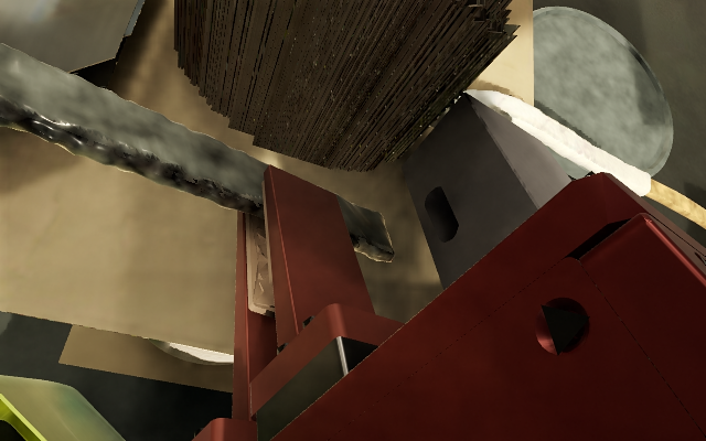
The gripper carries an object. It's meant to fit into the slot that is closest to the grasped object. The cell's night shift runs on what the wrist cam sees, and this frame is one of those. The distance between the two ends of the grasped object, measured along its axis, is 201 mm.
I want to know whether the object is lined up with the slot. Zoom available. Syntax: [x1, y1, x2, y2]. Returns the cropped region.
[100, 40, 490, 430]
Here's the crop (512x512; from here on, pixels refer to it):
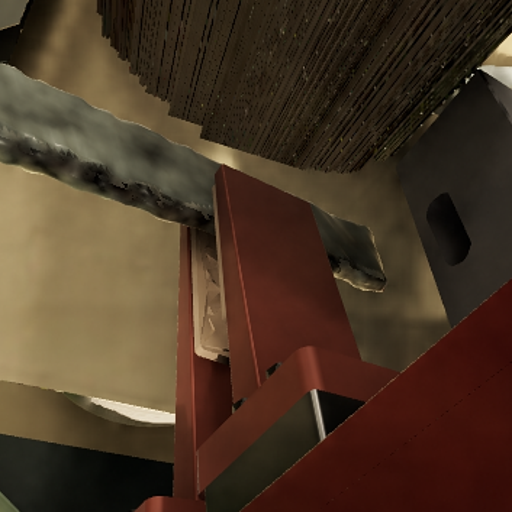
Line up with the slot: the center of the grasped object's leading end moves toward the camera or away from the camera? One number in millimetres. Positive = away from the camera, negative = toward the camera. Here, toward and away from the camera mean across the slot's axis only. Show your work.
Leading end at (375,261), slot at (447,229)
Gap along the axis ≈ 4.9 mm
Pushed straight in, it lands at (390,267)
Its miss has a component of 36.6 px away from the camera
Scale that way ≈ 2.23 px/mm
Offset = 36.6 / 2.23 = 16.4 mm
So: -16.4
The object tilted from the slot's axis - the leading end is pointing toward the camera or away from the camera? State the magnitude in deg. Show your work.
If it were straight, the object would be seen about 58° from end-on
It's seen about 53° from end-on
Its back end leans 58 - 53 = 5° toward the camera, so its leading end points away from the camera
So: 5 degrees away
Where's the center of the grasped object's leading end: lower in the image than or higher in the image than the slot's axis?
lower
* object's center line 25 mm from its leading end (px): (300,231)
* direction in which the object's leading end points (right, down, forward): [0.78, 0.33, 0.53]
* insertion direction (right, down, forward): [0.82, 0.34, 0.46]
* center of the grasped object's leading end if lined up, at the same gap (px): (432,222)
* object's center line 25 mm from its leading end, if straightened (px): (296,230)
